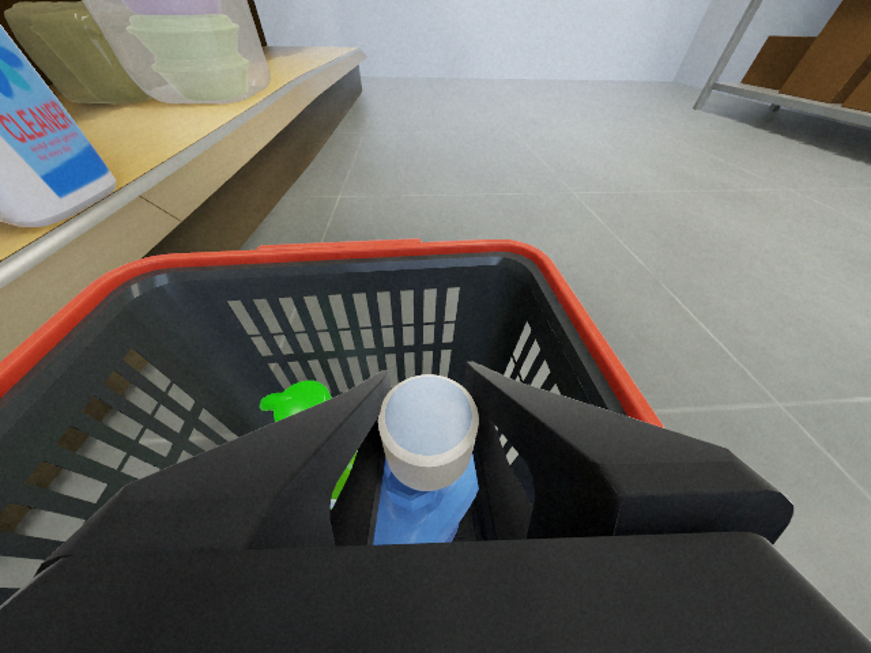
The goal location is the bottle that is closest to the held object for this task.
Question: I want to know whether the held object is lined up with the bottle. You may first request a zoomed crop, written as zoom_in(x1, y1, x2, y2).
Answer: zoom_in(380, 350, 560, 530)
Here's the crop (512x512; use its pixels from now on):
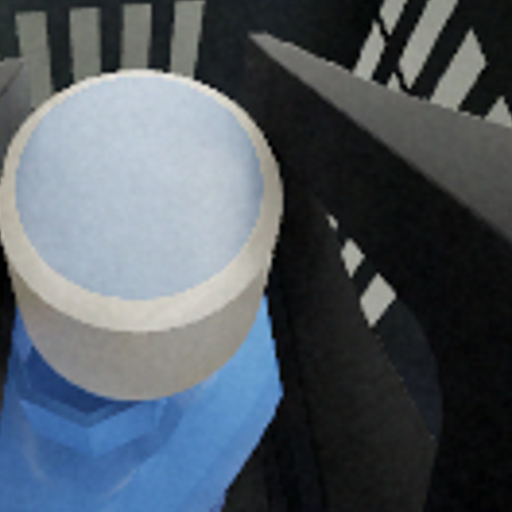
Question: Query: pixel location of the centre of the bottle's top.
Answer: (90, 322)
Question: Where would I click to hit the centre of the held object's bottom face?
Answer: (139, 268)
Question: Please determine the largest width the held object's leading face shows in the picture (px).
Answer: 247
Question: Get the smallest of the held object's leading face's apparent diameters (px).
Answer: 241
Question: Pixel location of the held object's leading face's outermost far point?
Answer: (128, 161)
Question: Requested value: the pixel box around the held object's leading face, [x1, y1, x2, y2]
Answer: [16, 161, 262, 402]
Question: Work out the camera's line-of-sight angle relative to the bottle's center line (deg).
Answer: 17.5
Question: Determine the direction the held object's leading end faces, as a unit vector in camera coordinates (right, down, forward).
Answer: [-0.01, 0.73, 0.68]
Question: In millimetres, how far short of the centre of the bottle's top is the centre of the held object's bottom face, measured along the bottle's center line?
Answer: 13.9 mm
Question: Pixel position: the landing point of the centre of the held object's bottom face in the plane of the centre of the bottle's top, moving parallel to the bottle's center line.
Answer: (140, 307)
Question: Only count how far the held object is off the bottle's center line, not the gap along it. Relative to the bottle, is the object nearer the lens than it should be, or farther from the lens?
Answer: Farther
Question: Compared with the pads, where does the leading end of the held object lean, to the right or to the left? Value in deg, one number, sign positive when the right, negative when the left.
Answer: 0.6
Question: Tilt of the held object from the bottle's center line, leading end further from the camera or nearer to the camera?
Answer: Nearer
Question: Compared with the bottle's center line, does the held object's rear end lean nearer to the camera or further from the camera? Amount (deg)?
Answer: 4.0° further
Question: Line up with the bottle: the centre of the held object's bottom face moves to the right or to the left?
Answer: Left
